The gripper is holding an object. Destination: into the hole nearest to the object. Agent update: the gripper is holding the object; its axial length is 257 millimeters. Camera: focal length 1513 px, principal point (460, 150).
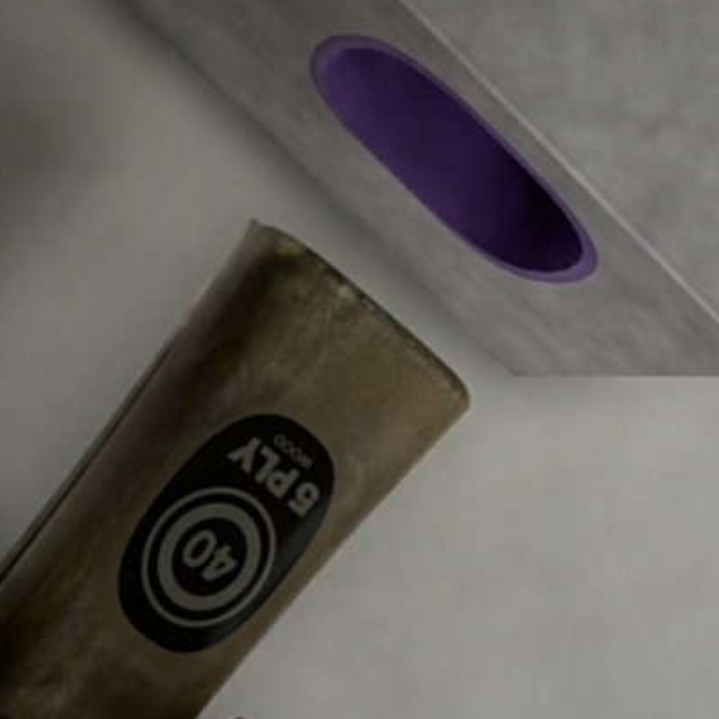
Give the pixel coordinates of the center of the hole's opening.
(449, 165)
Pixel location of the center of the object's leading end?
(362, 307)
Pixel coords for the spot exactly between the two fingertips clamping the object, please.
(41, 704)
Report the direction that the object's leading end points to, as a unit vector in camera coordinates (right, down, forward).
[0.62, -0.74, 0.28]
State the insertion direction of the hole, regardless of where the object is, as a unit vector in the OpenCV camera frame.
[0.59, -0.71, 0.38]
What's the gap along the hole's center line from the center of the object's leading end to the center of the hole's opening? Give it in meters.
0.022 m
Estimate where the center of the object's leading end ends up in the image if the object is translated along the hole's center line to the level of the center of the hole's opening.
(476, 169)
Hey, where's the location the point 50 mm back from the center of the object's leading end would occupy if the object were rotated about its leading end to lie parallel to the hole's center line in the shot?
(64, 668)
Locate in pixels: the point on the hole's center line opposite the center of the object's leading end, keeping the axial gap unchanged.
(337, 299)
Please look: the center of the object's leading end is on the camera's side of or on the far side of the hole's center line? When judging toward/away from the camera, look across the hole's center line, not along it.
Camera's side
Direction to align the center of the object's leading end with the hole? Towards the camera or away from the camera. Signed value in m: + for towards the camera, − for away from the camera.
-0.004
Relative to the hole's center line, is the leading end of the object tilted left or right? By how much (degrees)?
0.0°
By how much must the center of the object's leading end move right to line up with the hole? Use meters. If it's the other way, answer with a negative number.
-0.003
